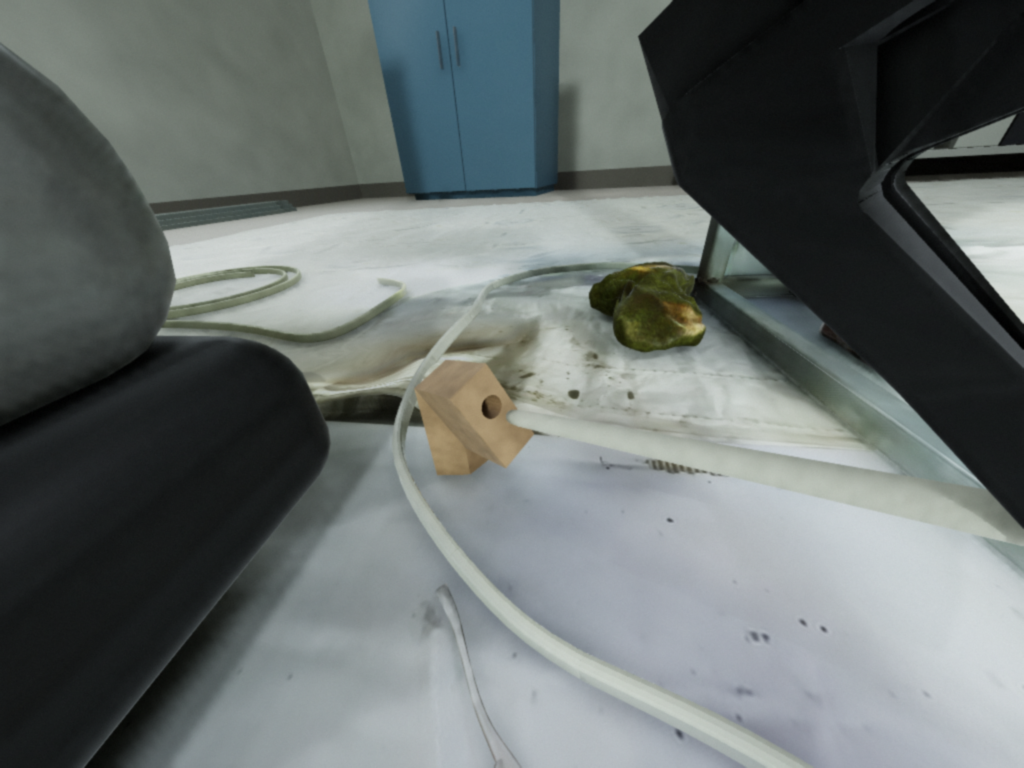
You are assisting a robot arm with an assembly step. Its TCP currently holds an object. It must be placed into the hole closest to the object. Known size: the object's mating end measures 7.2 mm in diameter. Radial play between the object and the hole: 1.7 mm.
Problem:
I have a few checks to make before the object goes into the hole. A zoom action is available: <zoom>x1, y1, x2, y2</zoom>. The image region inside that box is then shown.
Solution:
<zoom>460, 350, 560, 450</zoom>
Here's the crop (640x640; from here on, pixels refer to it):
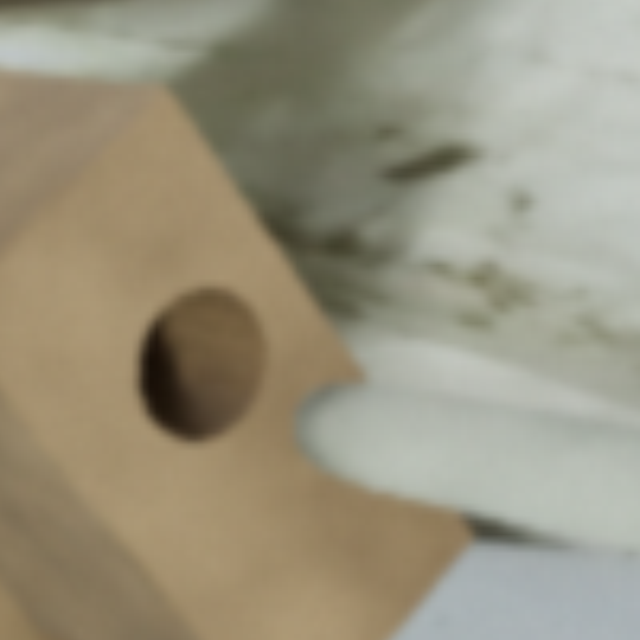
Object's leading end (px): x=313, y=422
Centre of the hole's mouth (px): x=203, y=364
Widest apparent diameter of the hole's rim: 157 px
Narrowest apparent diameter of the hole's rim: 125 px
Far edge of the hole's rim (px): x=263, y=382
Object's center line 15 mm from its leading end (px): x=452, y=450
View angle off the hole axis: 35.6 degrees
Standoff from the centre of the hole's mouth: 0.9 mm
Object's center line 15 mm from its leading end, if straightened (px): x=453, y=463
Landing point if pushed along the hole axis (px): x=305, y=419

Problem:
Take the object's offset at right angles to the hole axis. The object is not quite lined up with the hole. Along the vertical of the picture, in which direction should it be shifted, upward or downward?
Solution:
Upward

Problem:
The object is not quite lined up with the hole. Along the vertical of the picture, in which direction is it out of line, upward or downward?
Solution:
Downward

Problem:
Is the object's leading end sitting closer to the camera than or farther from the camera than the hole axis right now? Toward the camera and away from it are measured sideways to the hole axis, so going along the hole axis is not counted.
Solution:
Farther

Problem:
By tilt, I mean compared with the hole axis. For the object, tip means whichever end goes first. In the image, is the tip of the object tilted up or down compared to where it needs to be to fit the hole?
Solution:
down

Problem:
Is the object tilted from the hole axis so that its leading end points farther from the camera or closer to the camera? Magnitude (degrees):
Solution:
1.6 degrees farther
